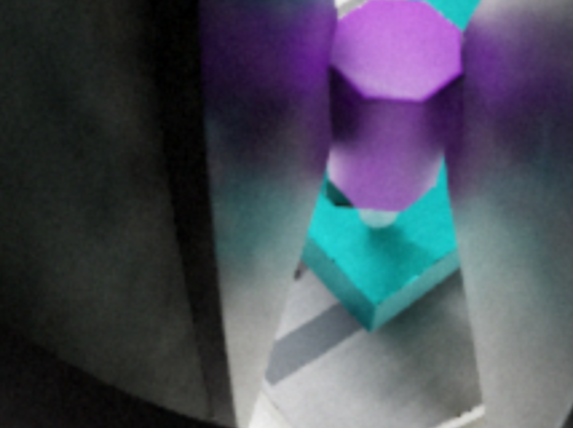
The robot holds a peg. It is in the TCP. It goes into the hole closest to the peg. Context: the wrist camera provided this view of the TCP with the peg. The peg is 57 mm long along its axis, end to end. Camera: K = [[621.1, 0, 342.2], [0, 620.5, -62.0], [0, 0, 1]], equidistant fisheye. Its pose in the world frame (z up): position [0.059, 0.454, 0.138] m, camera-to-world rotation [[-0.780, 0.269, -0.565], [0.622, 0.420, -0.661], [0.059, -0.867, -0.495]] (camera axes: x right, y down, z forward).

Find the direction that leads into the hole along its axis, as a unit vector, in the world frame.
[0.00, 0.00, -1.00]

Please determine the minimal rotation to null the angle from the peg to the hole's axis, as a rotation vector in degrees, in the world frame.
[7, -10, 0]

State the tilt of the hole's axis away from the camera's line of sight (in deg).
37

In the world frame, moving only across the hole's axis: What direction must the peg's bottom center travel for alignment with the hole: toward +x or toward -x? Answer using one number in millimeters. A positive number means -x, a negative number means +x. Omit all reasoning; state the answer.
1.4

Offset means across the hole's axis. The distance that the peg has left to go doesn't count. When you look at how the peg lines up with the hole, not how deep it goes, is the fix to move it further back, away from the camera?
Yes

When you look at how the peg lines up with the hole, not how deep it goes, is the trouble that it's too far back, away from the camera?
No

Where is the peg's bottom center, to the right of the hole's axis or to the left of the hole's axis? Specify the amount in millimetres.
7.1 mm right

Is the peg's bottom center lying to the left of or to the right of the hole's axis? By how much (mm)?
7.1 mm right

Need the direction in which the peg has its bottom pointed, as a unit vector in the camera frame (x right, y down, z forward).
[0.00, 0.75, 0.66]

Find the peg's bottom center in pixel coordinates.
[376, 217]

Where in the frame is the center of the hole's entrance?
[346, 187]

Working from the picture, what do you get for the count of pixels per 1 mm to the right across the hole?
4.6

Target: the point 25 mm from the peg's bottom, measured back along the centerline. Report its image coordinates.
[383, 160]

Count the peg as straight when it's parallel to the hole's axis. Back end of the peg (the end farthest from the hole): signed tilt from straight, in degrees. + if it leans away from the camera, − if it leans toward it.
-12°
